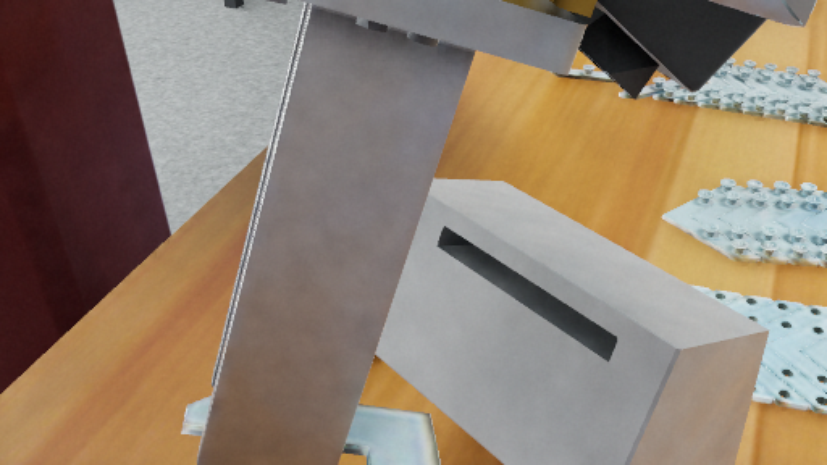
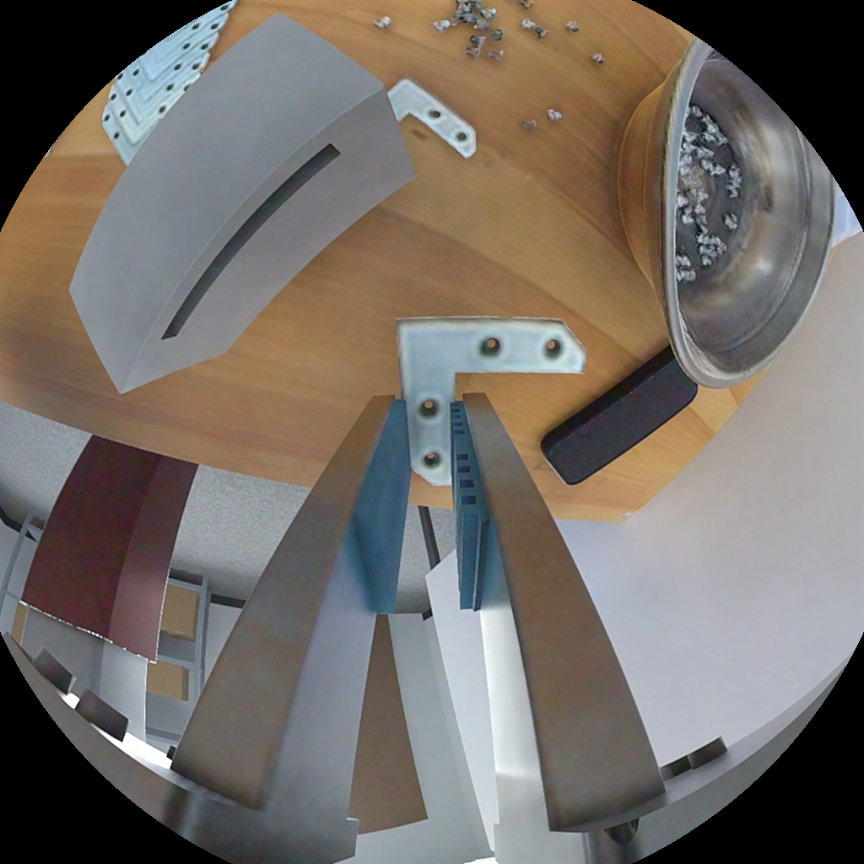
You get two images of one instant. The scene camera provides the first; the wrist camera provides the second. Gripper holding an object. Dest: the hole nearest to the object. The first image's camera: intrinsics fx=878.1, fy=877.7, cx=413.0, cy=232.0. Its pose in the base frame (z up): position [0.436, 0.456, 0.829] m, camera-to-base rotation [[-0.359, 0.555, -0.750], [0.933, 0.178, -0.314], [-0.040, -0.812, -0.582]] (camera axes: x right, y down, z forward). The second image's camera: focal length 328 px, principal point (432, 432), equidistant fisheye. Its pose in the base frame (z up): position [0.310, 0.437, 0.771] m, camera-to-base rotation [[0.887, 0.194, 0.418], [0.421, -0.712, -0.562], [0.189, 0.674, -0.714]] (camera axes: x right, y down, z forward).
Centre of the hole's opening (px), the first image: (519, 288)
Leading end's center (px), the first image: (429, 416)
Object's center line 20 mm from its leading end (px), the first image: (361, 454)
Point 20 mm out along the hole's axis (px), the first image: (457, 294)
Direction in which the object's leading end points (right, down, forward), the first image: [0.61, -0.17, 0.77]
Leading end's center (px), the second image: (395, 318)
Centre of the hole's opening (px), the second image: (232, 247)
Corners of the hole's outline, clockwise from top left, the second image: (330, 141), (341, 153), (176, 336), (159, 340)
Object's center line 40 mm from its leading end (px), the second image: (514, 428)
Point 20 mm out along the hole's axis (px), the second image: (287, 321)
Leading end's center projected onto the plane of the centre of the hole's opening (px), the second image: (317, 219)
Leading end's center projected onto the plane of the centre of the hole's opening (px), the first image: (530, 393)

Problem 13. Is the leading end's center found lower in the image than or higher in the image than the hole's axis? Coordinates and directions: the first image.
Lower

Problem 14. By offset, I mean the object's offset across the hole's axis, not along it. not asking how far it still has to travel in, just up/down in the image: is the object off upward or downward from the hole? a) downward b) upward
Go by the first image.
a

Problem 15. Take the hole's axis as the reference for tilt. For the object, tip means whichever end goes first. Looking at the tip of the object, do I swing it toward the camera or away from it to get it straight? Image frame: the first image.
Toward

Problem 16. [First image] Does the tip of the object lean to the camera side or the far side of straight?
It leans to the far side, by 5°.

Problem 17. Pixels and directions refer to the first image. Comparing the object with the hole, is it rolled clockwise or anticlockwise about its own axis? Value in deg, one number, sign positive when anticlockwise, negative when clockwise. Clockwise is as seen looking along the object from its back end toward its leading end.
1

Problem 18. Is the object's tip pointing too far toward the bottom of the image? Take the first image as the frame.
No
